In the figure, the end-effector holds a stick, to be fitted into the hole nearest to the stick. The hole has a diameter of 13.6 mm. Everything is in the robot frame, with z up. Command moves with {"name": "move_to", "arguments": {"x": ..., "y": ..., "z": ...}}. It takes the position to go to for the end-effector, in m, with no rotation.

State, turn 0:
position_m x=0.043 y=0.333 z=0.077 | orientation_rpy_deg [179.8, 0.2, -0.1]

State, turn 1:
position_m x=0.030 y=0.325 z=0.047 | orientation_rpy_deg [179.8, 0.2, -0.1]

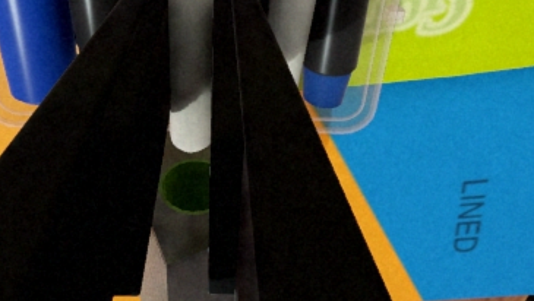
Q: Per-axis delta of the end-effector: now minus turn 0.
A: x=-0.013 y=-0.008 z=-0.030
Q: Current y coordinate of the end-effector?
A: 0.325
